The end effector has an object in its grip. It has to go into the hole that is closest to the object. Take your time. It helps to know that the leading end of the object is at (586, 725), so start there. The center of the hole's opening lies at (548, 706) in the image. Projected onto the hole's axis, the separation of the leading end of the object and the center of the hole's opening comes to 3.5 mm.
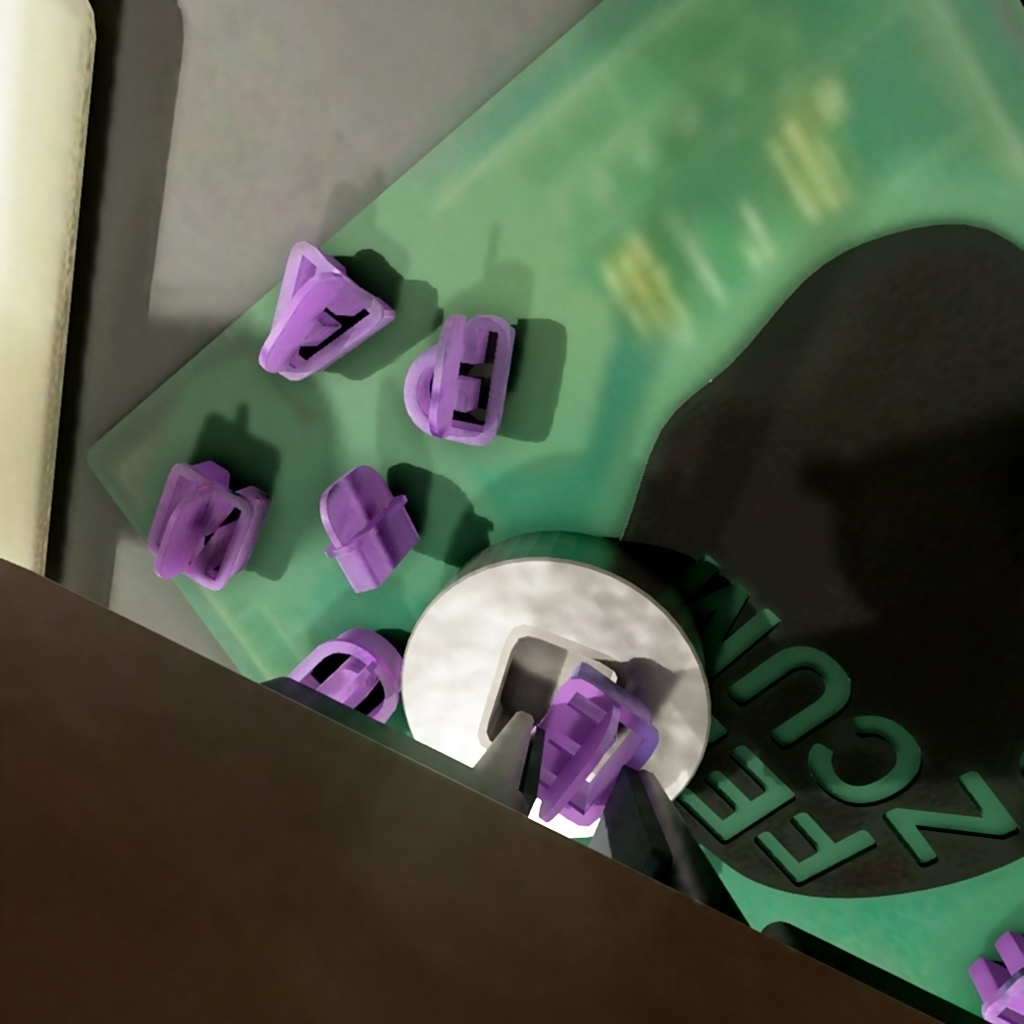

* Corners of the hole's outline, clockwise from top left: (518, 630), (622, 671), (576, 780), (479, 739)
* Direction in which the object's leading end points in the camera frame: [0.21, -0.18, 0.96]
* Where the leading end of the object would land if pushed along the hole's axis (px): (587, 716)
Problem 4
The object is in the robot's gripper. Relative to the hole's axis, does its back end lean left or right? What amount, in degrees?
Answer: 1° left
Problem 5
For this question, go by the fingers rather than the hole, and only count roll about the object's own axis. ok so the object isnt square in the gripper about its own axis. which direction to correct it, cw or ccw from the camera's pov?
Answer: ccw
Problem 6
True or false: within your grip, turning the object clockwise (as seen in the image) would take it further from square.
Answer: True
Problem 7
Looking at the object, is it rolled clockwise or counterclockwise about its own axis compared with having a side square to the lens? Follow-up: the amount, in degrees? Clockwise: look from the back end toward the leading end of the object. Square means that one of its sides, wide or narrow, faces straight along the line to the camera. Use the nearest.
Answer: 23° clockwise
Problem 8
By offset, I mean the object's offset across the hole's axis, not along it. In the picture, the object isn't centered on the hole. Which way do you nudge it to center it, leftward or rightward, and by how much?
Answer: Leftward, 8.9 mm
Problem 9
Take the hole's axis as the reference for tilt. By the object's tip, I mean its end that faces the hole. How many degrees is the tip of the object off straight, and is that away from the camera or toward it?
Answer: 4°, away from the camera
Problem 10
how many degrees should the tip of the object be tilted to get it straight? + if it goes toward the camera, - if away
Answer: +4°
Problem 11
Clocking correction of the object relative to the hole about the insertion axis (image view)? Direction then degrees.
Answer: CCW 14 deg
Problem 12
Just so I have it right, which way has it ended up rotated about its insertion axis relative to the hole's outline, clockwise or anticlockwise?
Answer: Clockwise
